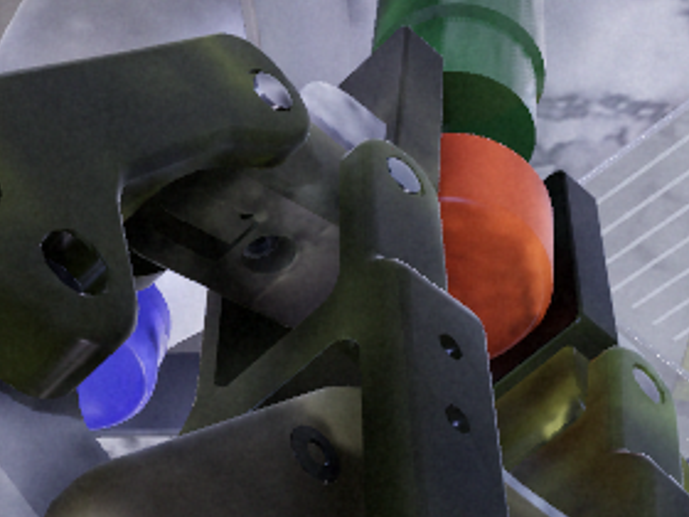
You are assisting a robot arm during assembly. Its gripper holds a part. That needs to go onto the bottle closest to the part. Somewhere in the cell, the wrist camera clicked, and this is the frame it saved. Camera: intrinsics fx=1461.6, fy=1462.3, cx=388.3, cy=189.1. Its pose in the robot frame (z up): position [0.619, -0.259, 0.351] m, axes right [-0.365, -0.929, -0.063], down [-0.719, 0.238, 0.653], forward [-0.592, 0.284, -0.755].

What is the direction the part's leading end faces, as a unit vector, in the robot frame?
[-0.14, 0.02, -0.99]
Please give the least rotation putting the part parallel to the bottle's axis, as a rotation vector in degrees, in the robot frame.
[-1, -8, 0]
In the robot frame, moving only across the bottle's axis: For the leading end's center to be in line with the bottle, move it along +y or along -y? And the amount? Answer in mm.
0 mm
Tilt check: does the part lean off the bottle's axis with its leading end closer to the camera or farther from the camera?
Farther
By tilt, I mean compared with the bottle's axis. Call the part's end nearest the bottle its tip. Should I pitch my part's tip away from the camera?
No.
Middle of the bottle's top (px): (453, 137)
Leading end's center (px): (452, 217)
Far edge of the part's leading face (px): (448, 296)
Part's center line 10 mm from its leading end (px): (448, 262)
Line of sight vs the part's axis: 34.1°
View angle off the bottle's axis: 38.8°
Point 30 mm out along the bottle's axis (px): (446, 290)
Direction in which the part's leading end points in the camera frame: [0.09, -0.54, 0.84]
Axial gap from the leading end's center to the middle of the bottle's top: 16 mm
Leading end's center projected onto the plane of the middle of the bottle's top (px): (456, 138)
